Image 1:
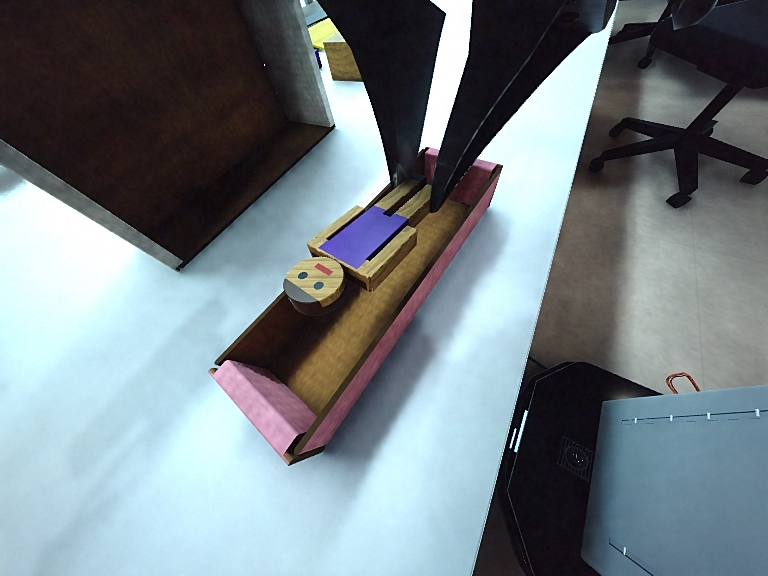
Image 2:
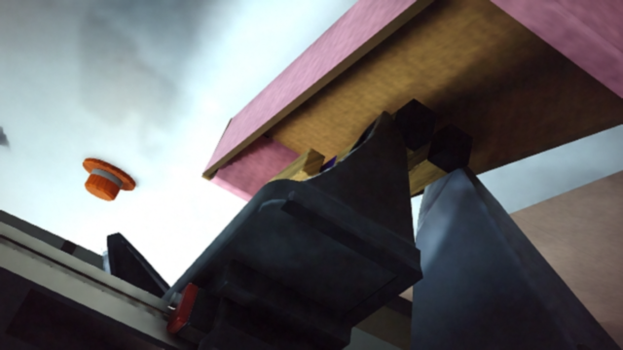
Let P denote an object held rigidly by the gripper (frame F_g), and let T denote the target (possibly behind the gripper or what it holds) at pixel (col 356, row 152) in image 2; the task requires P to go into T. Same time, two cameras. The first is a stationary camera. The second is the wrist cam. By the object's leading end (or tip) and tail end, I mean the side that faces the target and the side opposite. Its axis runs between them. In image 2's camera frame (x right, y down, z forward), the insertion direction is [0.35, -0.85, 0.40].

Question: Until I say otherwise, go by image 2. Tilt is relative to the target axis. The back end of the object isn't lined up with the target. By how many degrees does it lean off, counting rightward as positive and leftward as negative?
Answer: +2.7°
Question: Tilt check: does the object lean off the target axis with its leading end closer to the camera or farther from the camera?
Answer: Farther
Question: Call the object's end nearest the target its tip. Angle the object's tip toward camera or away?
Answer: toward
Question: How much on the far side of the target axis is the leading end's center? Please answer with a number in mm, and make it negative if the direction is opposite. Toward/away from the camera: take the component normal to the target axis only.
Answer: 2
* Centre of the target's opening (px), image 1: (381, 249)
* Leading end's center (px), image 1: (377, 240)
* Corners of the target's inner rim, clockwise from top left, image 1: (421, 152), (496, 171), (302, 439), (224, 356)
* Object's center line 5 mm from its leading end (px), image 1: (376, 231)
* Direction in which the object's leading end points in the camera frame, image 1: [0.05, 0.61, 0.79]
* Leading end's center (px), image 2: (345, 183)
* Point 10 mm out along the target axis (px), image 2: (346, 179)
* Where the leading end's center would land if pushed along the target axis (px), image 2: (355, 155)
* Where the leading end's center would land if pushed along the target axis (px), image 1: (380, 253)
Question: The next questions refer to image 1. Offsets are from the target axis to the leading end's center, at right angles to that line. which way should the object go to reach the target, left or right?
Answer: right
